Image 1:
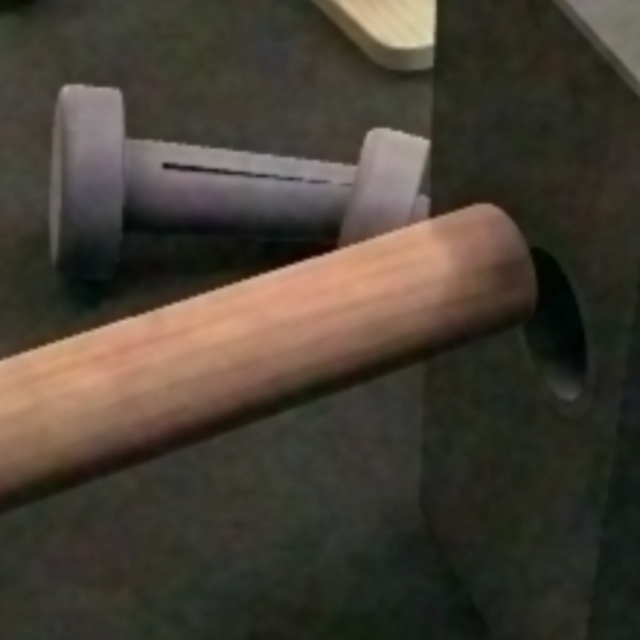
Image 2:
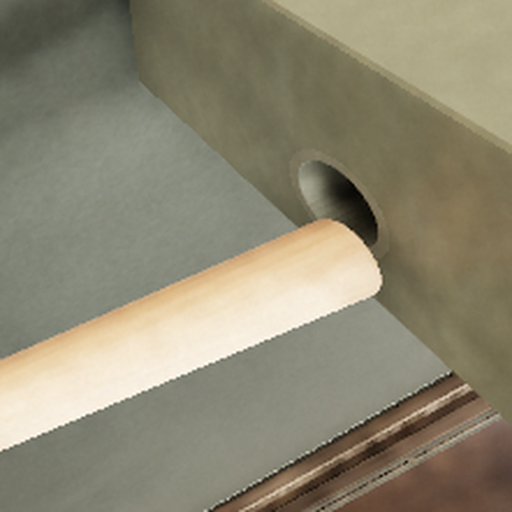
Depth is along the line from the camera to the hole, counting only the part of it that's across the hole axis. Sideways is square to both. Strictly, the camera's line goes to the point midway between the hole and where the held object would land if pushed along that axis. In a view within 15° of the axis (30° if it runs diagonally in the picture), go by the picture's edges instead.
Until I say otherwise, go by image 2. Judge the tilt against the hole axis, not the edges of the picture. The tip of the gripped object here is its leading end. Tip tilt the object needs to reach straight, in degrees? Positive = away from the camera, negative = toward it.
+5°

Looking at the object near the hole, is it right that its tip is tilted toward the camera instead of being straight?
Yes

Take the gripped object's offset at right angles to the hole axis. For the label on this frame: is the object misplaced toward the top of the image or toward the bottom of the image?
Bottom

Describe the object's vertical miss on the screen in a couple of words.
Too far down

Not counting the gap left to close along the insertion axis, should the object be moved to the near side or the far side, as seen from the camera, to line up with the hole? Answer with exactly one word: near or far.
far
